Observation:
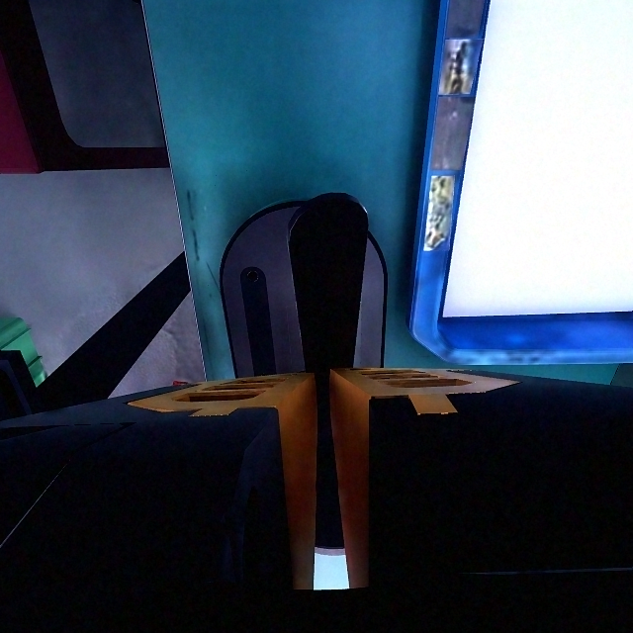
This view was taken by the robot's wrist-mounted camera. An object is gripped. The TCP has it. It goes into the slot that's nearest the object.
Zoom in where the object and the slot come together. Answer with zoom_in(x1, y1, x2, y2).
zoom_in(280, 360, 390, 470)
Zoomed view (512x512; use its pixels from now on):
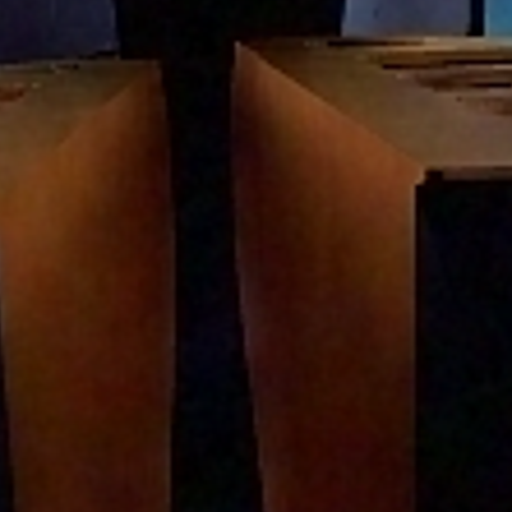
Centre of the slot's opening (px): [242, 462]
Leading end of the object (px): [235, 362]
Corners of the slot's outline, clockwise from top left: [143, 430], [338, 422], [344, 496], [144, 503]
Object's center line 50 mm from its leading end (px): [232, 131]
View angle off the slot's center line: 17°
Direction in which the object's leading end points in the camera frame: [0.03, 0.56, 0.83]
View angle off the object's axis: 15°
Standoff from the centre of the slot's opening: 11.1 mm
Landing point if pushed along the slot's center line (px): [236, 407]
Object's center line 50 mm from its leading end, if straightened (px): [227, 69]
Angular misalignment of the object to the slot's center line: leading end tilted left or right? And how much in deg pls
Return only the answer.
0°
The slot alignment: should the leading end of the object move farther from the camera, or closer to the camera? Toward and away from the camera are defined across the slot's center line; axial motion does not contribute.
Closer
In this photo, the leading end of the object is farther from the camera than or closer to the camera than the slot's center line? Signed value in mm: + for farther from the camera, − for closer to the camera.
+4.9
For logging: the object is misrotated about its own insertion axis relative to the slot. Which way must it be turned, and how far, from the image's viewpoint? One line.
clockwise 14 degrees
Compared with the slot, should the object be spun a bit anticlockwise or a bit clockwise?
clockwise
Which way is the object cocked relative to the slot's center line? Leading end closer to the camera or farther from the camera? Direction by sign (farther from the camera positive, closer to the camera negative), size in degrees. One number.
+5
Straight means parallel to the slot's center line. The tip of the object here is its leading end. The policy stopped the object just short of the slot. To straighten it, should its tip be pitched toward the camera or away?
Its tip should be pitched toward the camera.
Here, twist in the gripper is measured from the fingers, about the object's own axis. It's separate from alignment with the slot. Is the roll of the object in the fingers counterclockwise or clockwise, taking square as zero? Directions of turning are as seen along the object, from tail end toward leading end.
Counterclockwise
